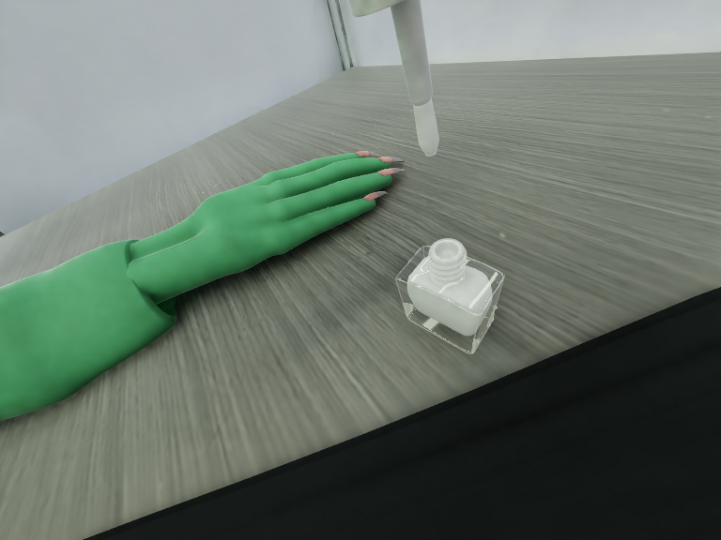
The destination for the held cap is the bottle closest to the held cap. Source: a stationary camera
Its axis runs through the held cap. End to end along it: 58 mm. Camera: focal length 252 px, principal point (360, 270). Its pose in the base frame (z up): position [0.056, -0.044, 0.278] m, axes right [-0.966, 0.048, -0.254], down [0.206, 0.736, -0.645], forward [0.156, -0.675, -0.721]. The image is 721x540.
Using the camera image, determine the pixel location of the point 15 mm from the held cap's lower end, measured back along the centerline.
(418, 79)
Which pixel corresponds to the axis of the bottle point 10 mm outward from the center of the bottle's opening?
(446, 224)
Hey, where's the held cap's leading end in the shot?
(431, 153)
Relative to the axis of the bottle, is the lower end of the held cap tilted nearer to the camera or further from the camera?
further
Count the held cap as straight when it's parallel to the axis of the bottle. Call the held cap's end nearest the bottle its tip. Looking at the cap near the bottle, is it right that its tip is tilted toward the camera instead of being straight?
No
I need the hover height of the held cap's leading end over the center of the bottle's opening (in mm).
31 mm
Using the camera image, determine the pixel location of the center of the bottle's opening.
(446, 249)
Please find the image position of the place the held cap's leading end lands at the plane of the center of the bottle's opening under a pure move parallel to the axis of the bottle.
(436, 250)
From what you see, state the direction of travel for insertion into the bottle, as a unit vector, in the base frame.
[0.00, 0.00, -1.00]
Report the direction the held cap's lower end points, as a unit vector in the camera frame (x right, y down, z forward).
[0.37, 0.53, 0.76]
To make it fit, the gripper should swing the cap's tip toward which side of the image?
Left
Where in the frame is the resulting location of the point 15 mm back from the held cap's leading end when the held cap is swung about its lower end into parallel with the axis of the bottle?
(426, 73)
